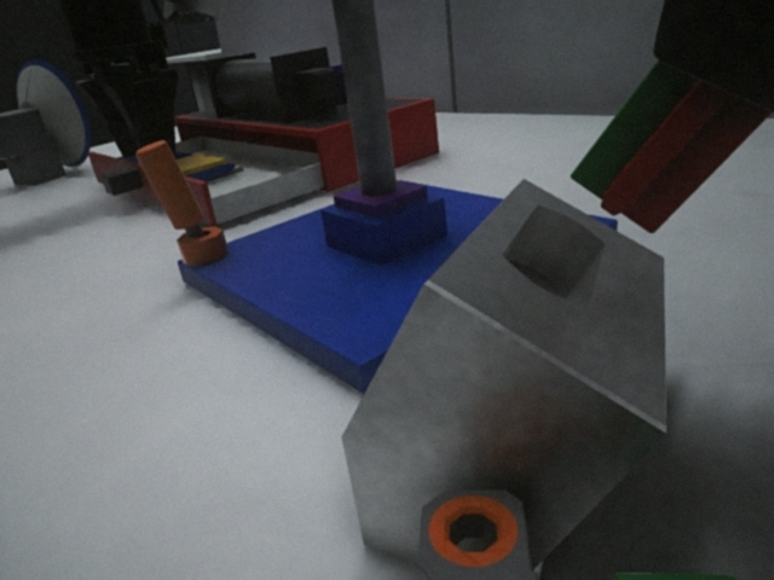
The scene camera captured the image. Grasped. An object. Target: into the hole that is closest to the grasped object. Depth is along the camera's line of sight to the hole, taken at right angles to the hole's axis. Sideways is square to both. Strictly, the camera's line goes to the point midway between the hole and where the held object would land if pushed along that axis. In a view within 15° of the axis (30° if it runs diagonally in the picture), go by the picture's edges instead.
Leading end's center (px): (632, 167)

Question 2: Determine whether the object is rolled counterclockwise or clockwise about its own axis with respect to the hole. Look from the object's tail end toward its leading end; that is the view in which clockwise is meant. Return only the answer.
Clockwise

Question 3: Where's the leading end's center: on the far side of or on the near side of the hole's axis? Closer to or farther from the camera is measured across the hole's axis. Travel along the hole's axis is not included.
Far side
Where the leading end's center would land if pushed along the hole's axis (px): (573, 253)
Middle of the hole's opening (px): (559, 248)

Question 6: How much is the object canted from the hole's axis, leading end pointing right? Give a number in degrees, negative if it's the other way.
-6

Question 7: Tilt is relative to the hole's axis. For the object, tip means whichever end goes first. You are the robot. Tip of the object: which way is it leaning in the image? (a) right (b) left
b
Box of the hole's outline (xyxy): [504, 206, 604, 302]

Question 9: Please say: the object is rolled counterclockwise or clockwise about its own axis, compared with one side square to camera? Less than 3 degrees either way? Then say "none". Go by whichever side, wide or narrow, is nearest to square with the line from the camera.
Counterclockwise

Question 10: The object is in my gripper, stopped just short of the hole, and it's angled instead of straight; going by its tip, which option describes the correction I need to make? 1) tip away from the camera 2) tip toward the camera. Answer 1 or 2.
2
